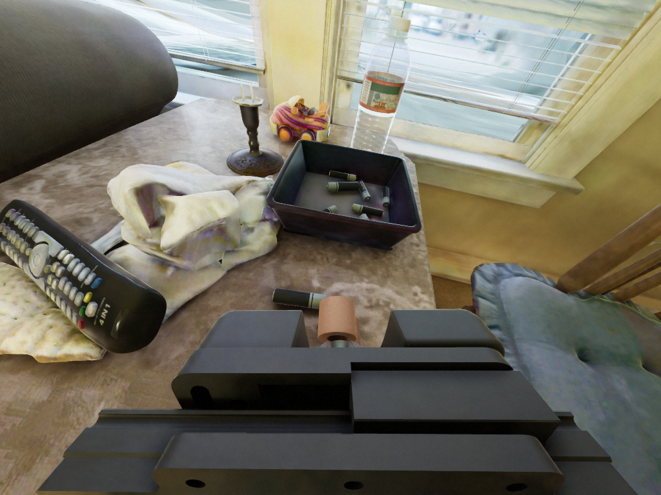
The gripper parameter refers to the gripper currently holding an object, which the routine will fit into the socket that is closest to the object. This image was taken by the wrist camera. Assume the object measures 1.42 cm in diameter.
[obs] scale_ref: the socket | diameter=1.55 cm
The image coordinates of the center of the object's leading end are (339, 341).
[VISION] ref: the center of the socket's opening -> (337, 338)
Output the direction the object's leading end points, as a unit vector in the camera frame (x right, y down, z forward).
[0.02, -0.76, 0.65]
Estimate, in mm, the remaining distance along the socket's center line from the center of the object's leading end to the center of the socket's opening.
2.4 mm
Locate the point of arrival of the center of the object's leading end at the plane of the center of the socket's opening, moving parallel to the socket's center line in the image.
(339, 338)
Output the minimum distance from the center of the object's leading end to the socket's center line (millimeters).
2.6 mm
